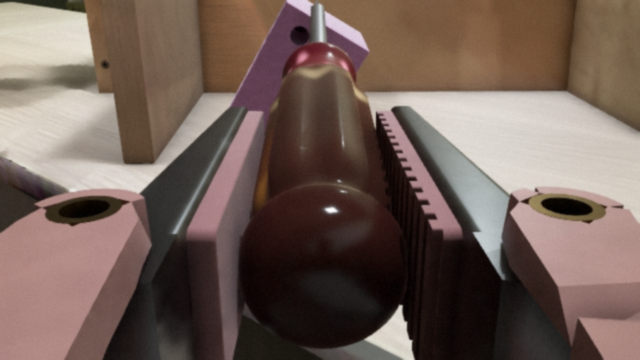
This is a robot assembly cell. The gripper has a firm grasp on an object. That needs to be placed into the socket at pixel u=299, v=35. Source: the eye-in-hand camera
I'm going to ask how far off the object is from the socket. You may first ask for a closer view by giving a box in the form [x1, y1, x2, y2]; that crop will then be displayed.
[280, 0, 380, 100]
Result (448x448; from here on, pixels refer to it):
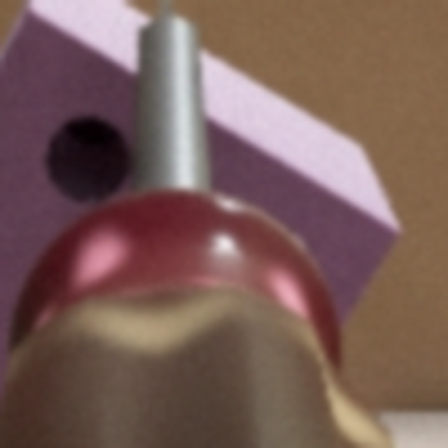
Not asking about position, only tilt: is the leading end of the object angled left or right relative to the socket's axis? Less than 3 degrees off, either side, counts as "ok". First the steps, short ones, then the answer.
Leading end at (168,27)
50 mm back along its center line: (170,147)
If it were straight, that would be at (172,102)
The difference has a component of 1.8 px left
At about 12.69 px/mm, that's 1.8 / 12.69 = 0.1 mm
Its back end leans asin(0.1 / 50) = 0° that way
=> ok
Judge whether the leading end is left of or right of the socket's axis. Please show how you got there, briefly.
Leading end at (168,27), socket at (88,160)
Gap along the axis ≈ 15.5 mm
Pushed straight in, it lands at (167,9)
Its miss has a component of 79.9 px right
Scale that way ≈ 9.64 px/mm
Offset = 79.9 / 9.64 = 8.3 mm
=> right
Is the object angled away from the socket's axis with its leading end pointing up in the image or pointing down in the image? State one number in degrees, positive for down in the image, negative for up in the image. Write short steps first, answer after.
Leading end at (168,27)
50 mm back along its center line: (170,147)
If it were straight, that would be at (172,102)
The difference has a component of 44.8 px down in the image
At about 13.01 px/mm, that's 44.8 / 13.01 = 3.4 mm
Its back end leans asin(3.4 / 50) = 4° that way, so its leading end points up in the image
=> -4
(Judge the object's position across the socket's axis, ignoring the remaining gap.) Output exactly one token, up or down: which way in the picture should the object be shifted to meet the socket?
down
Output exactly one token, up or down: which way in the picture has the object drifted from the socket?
up
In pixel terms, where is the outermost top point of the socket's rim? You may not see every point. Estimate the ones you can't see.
(87,117)
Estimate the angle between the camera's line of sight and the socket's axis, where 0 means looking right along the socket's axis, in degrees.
9 degrees
